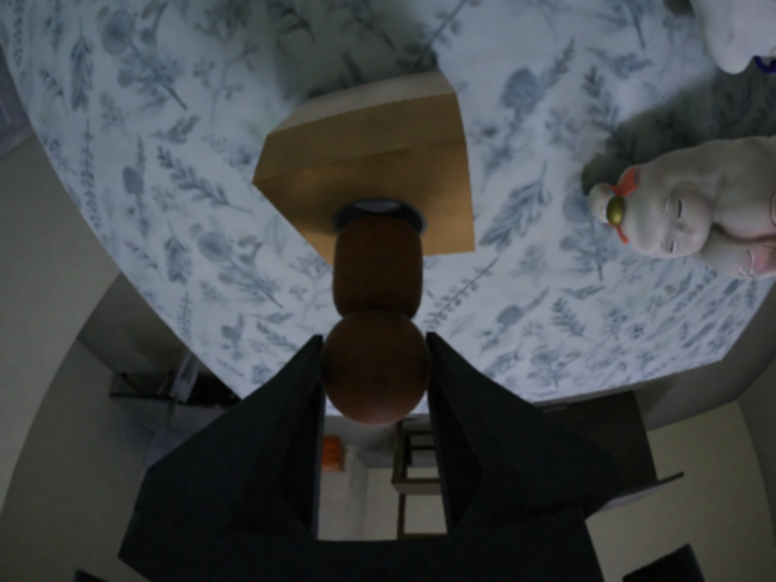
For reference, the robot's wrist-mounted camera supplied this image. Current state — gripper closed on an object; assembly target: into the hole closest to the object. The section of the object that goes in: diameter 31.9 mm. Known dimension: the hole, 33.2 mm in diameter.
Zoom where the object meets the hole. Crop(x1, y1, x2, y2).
crop(240, 150, 560, 470)
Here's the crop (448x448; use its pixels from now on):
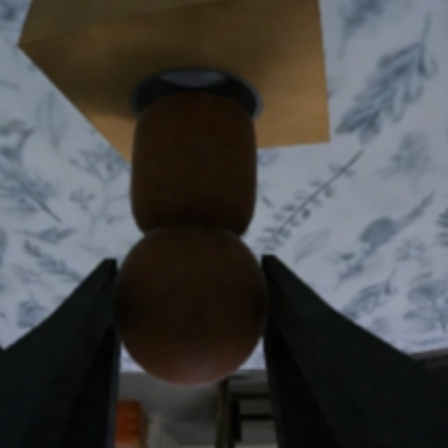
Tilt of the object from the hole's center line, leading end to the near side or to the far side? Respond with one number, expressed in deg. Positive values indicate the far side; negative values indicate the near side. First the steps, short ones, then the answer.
If it were straight, the object would be seen about 59° from end-on
It's seen about 60° from end-on
Its rear end leans 60 - 59 = 1° to the far side, so its leading end points to the near side
Answer: -1
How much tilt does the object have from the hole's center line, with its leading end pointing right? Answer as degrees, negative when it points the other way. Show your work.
Leading end at [195, 121]
50 mm back along its center line: [190, 313]
If it were straight, that would be at [189, 313]
The difference has a component of 0.6 px right
At about 4.37 px/mm, that's 0.6 / 4.37 = 0.1 mm
Its rear end leans asin(0.1 / 50) = 0° that way
Answer: 0
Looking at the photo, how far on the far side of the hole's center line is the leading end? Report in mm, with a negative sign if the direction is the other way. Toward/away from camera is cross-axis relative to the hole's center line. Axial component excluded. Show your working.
Leading end at [195, 121], hole at [196, 106]
Gap along the axis ≈ 5.7 mm
Pushed straight in, it lands at [196, 103]
Its miss has a component of 3.5 px to the near side
Scale that way ≈ 1.96 px/mm
Offset = 3.5 / 1.96 = 1.8 mm
Answer: -1.8
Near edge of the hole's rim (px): [197, 70]
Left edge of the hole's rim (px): [135, 105]
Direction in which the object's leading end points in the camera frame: [0.02, -0.93, 0.36]
